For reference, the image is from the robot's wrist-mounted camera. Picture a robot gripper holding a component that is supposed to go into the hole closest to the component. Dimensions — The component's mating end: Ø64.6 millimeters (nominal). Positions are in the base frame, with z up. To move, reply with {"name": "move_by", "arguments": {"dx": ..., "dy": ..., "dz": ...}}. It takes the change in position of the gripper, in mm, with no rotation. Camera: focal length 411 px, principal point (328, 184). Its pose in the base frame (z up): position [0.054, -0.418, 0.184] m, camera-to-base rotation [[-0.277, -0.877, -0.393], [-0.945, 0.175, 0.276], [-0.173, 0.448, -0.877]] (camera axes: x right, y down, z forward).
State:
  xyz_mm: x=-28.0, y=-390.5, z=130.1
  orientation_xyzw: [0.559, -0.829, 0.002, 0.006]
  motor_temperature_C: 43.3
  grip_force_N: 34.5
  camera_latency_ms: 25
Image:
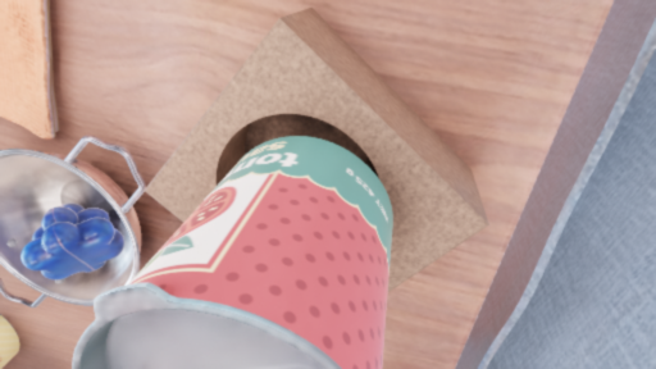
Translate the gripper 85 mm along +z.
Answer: {"name": "move_by", "arguments": {"dx": 0.0, "dy": 0.0, "dz": 85.0}}

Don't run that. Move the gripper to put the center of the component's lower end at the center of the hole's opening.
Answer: {"name": "move_by", "arguments": {"dx": 6.4, "dy": 3.3, "dz": -4.6}}
